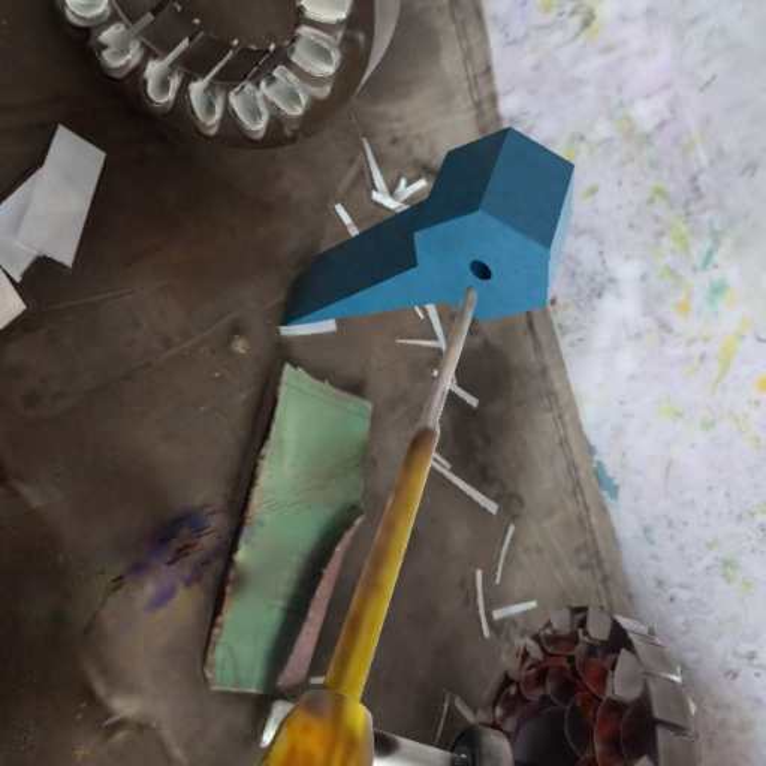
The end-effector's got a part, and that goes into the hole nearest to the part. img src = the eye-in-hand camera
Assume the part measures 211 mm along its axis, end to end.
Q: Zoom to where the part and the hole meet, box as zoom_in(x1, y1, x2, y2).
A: zoom_in(360, 170, 570, 380)
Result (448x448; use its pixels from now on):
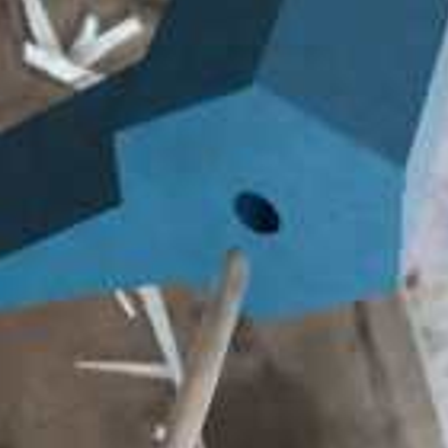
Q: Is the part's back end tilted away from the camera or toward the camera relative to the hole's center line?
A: toward
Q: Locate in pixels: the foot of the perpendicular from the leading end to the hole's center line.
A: (228, 293)
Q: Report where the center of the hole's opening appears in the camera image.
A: (256, 213)
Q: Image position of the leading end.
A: (240, 253)
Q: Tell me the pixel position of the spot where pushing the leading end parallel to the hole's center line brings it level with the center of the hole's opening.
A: (269, 172)
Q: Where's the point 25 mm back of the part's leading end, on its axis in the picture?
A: (195, 393)
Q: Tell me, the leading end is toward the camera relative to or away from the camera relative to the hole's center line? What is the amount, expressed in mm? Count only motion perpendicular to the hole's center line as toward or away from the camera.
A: toward, 7 mm
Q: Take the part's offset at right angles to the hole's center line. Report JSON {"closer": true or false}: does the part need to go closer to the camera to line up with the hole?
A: {"closer": false}
